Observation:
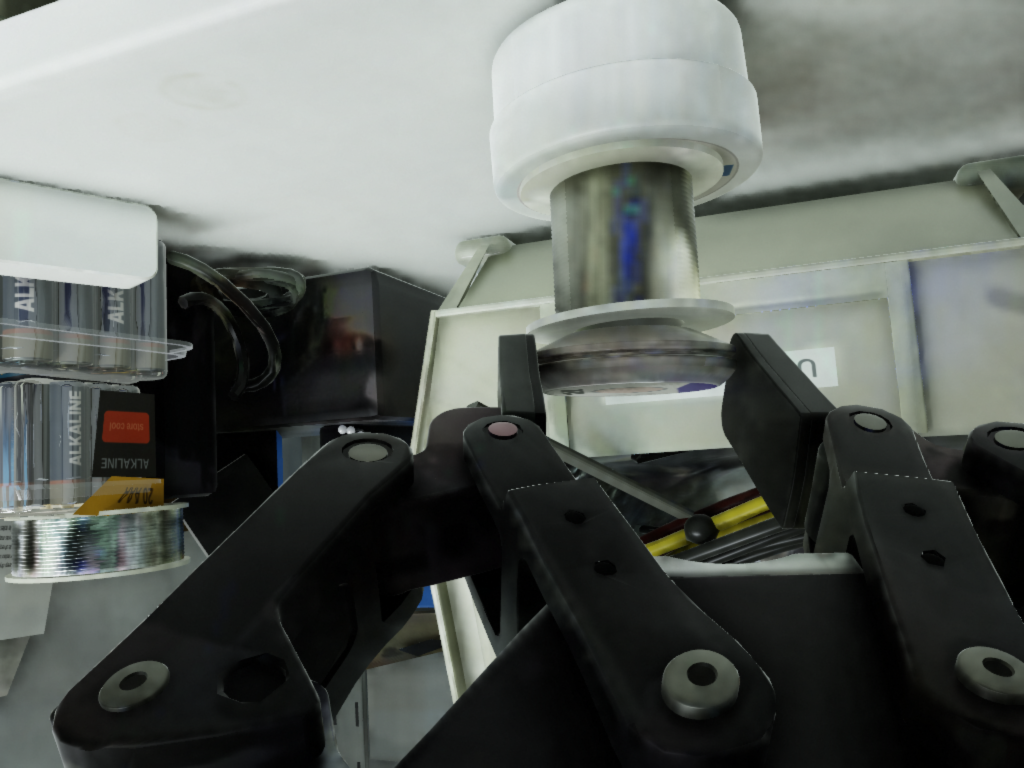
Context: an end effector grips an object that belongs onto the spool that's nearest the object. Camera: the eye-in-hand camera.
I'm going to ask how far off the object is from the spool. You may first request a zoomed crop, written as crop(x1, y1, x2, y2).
crop(420, 150, 810, 540)
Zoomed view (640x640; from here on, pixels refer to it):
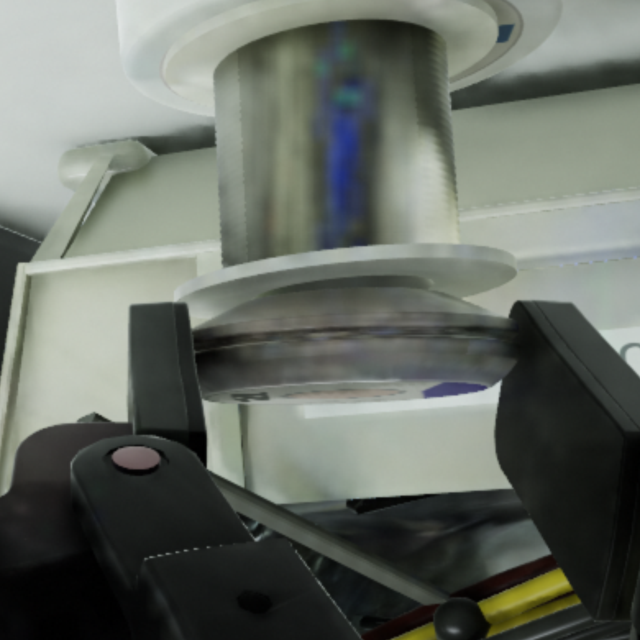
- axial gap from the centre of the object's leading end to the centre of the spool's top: 1.7 mm
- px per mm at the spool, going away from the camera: 1.2
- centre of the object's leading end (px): [342, 304]
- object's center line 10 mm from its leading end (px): [345, 383]
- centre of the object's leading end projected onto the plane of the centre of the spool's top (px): [341, 290]
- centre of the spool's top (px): [340, 294]
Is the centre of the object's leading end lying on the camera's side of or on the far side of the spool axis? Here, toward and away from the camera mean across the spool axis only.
camera's side
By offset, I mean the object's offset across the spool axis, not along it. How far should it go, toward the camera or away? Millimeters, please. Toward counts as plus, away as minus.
-3.0 mm
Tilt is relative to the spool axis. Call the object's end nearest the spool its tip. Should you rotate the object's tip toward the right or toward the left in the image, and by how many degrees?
Toward the left, 2°
